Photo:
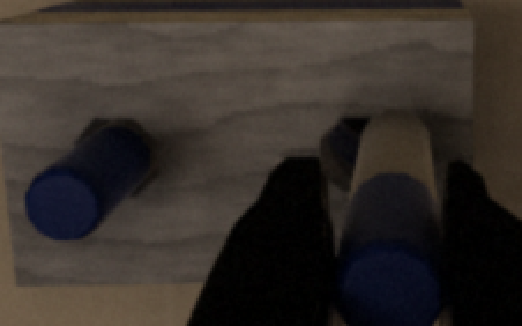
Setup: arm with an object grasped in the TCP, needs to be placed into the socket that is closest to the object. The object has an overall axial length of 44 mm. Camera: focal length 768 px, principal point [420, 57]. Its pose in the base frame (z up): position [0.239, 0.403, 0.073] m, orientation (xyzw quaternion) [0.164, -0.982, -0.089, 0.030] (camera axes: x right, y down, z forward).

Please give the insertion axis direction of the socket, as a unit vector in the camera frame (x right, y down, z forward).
[-0.03, -0.19, 0.98]

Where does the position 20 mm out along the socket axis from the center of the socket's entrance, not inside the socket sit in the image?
[352, 212]

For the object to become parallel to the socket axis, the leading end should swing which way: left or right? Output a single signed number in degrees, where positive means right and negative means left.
-1

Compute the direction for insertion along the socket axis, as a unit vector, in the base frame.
[0.00, 0.00, -1.00]

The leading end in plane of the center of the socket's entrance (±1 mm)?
Yes

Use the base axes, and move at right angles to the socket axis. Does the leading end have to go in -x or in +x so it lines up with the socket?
+x

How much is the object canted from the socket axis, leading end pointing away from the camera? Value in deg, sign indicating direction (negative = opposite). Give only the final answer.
+1

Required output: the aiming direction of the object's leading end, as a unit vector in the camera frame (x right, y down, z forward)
[-0.02, -0.16, 0.99]

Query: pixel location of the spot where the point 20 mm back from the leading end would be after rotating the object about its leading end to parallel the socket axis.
[395, 195]

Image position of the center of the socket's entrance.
[361, 154]

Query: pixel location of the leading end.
[395, 140]

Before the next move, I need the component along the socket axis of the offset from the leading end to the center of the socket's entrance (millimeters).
0.3

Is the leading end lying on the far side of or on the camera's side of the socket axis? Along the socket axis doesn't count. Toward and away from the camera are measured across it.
Camera's side

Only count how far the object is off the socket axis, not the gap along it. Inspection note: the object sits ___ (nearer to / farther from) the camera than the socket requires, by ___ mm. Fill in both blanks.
Nearer to, 2.3 mm

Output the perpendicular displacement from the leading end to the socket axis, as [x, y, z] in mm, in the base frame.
[3.7, 3.3, 0.0]

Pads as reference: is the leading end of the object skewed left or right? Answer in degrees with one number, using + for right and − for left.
0

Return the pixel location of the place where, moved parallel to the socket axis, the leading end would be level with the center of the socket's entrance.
[395, 140]
